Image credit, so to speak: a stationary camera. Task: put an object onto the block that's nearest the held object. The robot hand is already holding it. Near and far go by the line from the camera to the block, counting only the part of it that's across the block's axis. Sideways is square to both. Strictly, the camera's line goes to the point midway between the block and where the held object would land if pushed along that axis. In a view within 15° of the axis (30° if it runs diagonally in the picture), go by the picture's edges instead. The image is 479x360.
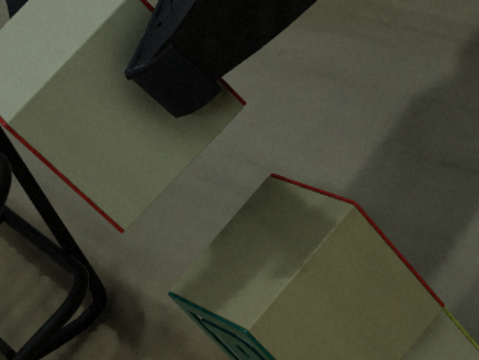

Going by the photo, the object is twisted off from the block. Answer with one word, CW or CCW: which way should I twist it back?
CCW

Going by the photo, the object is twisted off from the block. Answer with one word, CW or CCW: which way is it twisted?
CW

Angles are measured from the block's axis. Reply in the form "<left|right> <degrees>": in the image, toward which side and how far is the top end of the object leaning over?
left 3

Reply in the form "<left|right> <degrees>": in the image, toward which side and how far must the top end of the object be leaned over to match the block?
right 3

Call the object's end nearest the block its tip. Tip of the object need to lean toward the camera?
Yes

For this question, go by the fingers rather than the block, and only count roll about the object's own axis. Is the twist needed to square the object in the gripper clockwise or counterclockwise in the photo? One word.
counterclockwise

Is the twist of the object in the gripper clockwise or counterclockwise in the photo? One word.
clockwise

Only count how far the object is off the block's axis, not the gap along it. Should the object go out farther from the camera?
No

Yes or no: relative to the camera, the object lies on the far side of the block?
Yes

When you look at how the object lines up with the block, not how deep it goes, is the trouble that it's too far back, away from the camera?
Yes
